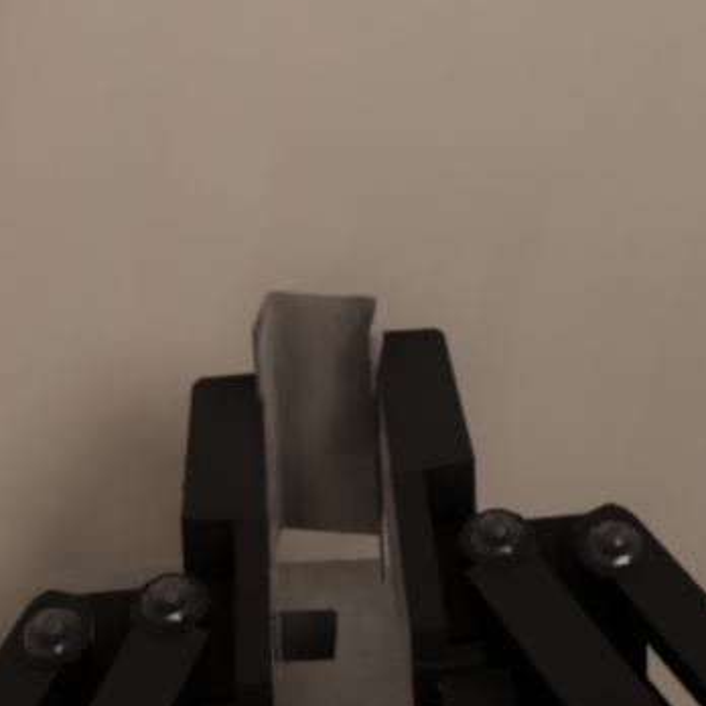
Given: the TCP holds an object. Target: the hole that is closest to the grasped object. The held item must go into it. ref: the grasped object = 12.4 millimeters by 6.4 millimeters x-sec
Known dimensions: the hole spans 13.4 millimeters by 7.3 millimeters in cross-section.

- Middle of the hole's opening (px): [272, 636]
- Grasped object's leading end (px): [331, 552]
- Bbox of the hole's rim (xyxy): [205, 609, 338, 665]
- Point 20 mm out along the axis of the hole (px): [260, 450]
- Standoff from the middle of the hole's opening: 8 mm
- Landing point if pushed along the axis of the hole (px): [336, 628]

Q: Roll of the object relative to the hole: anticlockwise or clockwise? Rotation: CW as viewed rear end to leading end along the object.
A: Clockwise

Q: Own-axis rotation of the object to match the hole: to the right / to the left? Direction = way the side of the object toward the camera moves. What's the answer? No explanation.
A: Right

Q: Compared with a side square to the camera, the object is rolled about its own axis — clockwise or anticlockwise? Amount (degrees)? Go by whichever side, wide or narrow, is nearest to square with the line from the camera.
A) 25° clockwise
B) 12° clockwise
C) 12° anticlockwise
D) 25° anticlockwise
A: B

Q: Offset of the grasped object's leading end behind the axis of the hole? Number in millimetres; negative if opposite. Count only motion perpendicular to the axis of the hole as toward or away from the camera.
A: 0

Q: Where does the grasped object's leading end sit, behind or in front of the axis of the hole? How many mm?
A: 0 mm

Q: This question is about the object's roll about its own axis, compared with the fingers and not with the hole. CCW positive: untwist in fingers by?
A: +13°

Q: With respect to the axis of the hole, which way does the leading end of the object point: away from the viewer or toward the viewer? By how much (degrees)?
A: 7° away

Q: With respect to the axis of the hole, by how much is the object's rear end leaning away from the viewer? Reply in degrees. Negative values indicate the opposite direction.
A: -7

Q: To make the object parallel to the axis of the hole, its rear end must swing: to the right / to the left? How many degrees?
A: 0°
